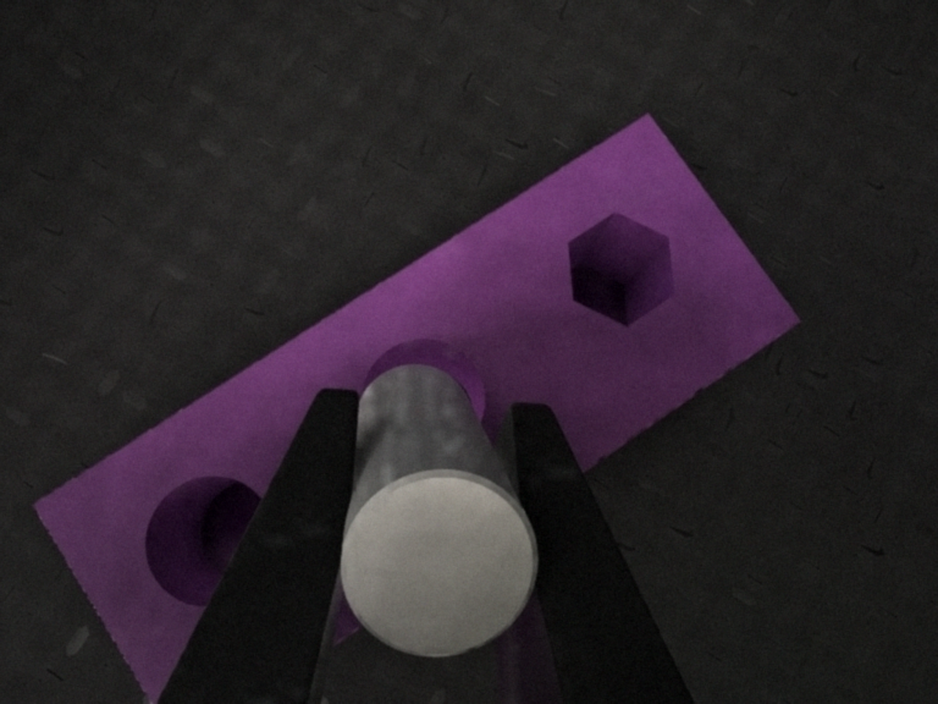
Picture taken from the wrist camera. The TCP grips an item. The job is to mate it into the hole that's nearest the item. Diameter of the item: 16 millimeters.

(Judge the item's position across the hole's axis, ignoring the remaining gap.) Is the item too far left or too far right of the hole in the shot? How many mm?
Left, 1.2 mm
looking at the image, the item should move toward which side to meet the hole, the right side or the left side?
the right side
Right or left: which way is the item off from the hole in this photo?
It's off to the left.
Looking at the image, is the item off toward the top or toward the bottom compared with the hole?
It's off toward the bottom of the image.
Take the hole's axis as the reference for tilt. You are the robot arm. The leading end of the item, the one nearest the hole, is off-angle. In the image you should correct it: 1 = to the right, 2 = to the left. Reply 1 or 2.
1
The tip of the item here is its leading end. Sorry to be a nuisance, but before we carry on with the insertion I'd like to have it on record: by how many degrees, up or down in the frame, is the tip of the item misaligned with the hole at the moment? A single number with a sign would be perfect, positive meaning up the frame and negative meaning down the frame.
+18°
